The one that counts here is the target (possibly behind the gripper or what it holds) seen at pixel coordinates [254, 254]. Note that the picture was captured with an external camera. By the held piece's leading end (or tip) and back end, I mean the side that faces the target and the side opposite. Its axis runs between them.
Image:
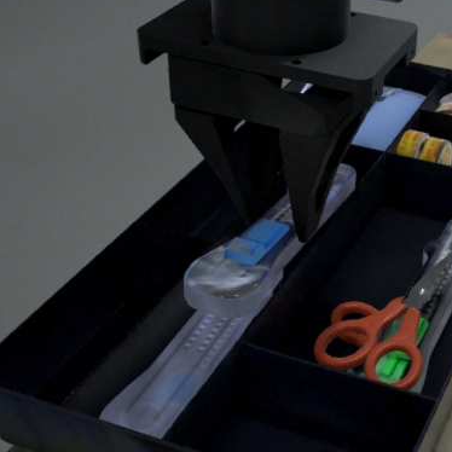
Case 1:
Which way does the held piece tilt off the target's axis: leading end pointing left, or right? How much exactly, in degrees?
3° left
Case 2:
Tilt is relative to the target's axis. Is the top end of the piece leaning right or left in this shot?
Right.
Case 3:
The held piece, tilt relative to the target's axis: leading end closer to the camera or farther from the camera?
closer
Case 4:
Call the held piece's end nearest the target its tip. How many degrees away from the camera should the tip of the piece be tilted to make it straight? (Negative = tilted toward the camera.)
5°
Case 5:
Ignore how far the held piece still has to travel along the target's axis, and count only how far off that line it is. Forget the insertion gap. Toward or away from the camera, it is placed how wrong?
Too far away from the camera
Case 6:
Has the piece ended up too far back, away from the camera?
Yes
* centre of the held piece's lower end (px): (277, 235)
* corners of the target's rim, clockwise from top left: (314, 136), (384, 152), (160, 440), (61, 407)
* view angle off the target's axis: 54°
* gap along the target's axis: 9.0 mm
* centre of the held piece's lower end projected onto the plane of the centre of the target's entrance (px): (277, 250)
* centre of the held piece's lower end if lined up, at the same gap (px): (253, 239)
